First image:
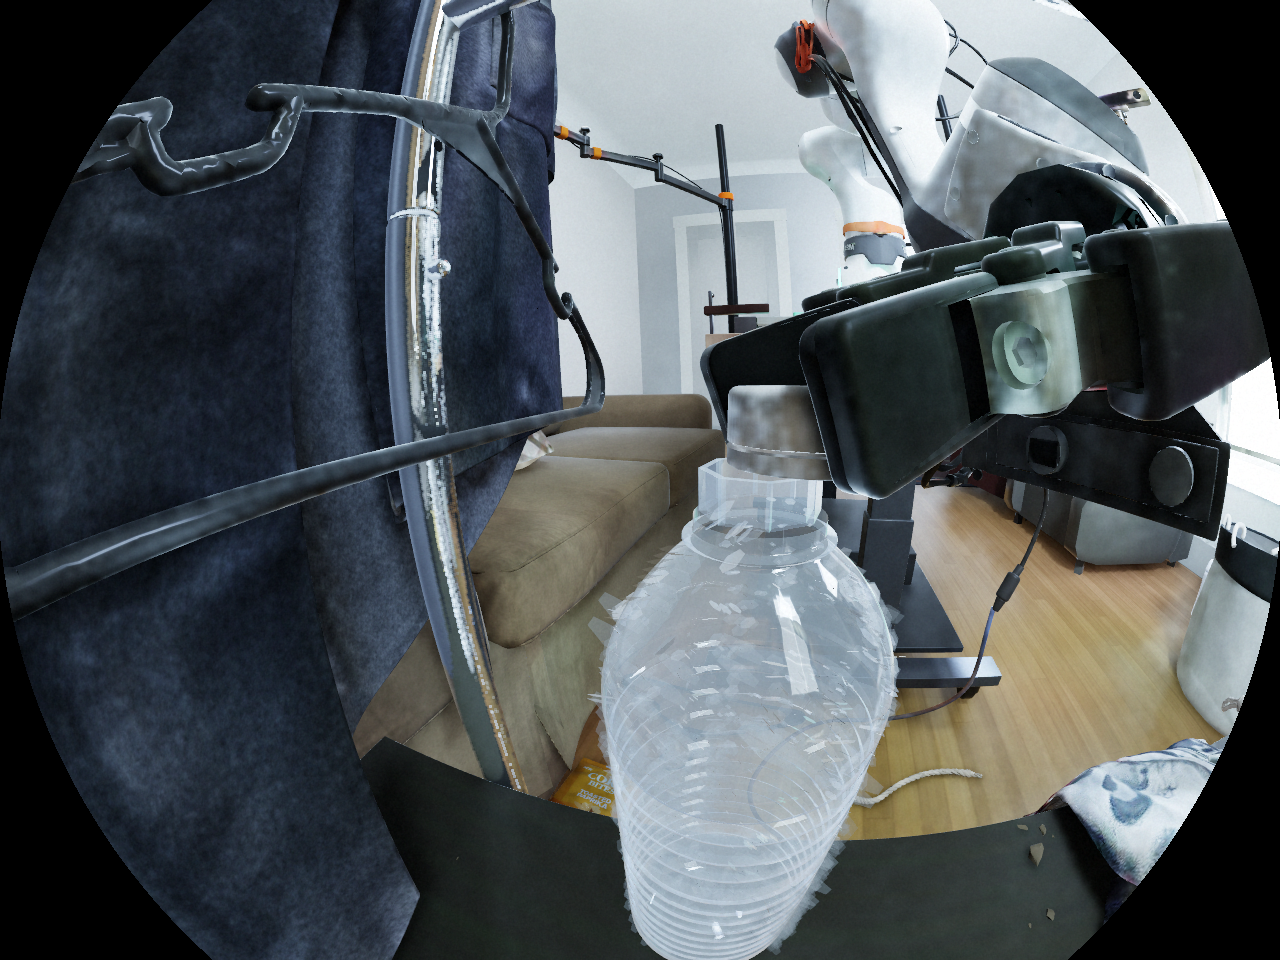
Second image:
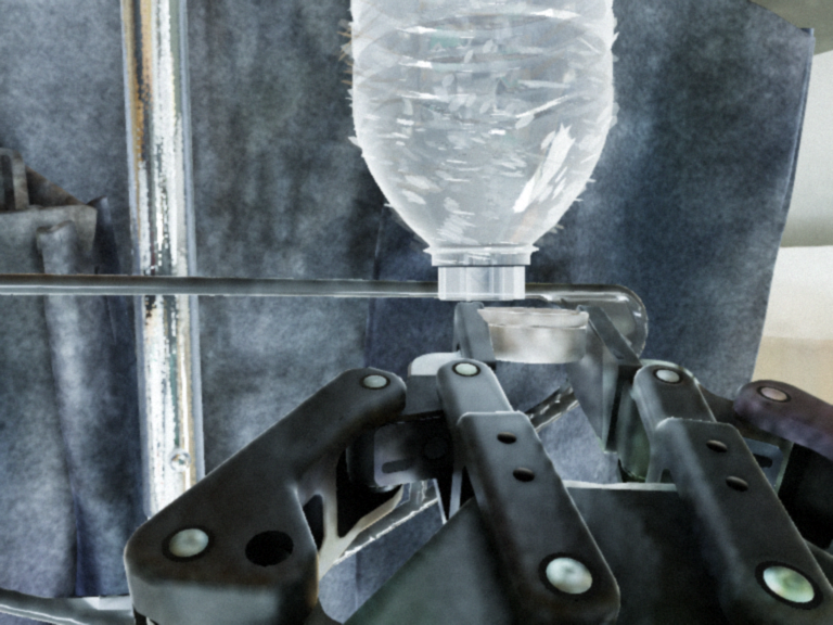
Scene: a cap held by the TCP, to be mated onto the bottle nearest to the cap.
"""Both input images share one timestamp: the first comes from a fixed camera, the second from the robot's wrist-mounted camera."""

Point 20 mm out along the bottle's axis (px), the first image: (761, 355)
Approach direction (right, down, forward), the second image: [-0.01, -1.00, -0.07]
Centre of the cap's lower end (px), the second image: (531, 310)
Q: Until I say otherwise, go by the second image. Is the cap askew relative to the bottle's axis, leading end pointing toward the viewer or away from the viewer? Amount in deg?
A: Away, 1 degree
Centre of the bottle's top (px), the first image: (762, 467)
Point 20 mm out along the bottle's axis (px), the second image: (481, 374)
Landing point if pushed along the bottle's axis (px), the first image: (814, 482)
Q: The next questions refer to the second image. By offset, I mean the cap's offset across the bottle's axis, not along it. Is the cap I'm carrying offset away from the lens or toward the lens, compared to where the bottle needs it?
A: It's offset toward the lens.
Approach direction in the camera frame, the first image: [0.04, 0.97, 0.24]
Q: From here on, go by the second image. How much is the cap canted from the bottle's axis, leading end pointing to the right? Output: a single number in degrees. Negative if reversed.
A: 2
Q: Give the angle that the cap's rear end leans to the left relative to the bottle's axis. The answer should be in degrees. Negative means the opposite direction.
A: 2
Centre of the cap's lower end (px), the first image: (815, 462)
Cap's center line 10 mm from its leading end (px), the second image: (529, 349)
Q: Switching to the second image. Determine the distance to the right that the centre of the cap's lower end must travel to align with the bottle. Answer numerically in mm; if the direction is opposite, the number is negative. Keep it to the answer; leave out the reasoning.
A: -13.0
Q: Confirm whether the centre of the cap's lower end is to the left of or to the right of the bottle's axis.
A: Right
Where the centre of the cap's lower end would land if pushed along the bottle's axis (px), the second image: (531, 298)
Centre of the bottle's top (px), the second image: (480, 298)
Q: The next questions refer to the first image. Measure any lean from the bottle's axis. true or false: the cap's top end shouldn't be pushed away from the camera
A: true
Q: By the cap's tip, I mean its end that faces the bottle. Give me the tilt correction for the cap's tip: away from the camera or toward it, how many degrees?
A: Away from the camera, 2°
